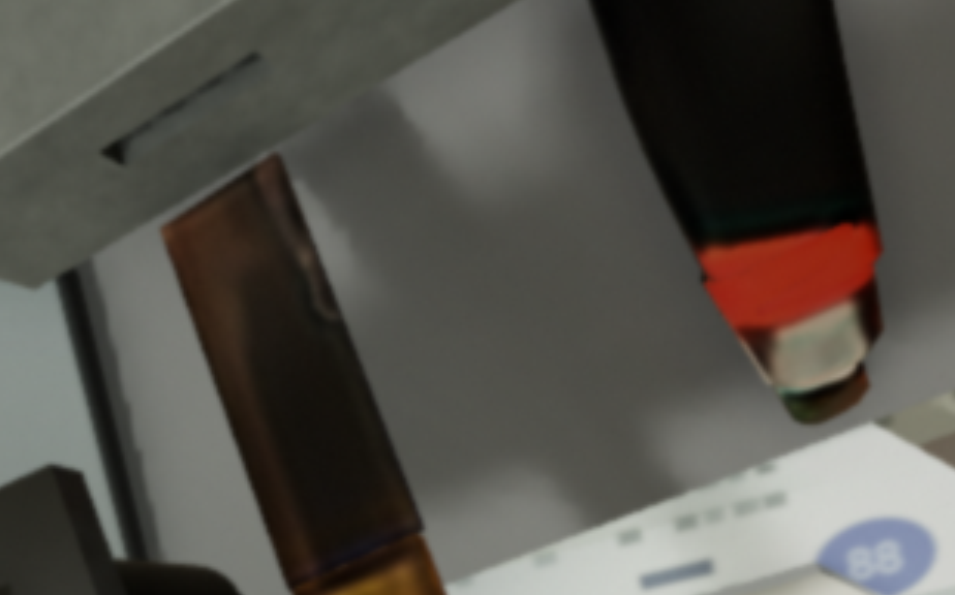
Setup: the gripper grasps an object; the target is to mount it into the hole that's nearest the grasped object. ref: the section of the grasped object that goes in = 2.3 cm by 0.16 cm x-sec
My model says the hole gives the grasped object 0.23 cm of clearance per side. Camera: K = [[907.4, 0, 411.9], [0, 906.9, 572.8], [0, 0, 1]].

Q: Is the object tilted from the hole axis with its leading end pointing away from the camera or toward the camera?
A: Away
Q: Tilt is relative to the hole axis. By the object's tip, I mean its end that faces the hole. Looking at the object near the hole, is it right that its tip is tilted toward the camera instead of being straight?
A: No
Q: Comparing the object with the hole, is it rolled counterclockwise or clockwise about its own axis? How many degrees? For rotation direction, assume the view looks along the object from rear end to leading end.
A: Counterclockwise, 1°
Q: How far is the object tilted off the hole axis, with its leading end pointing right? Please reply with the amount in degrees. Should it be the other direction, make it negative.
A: 0
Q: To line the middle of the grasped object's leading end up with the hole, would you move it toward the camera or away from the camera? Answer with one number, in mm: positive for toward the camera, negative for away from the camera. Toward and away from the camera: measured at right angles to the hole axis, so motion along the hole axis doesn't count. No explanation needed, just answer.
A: +13
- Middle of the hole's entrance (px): (187, 111)
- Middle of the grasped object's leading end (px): (218, 192)
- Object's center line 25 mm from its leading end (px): (270, 333)
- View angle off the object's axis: 56°
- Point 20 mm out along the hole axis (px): (236, 241)
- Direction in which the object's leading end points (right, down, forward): [-0.35, -0.92, 0.16]
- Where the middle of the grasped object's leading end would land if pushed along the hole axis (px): (205, 158)
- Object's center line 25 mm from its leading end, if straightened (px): (274, 340)
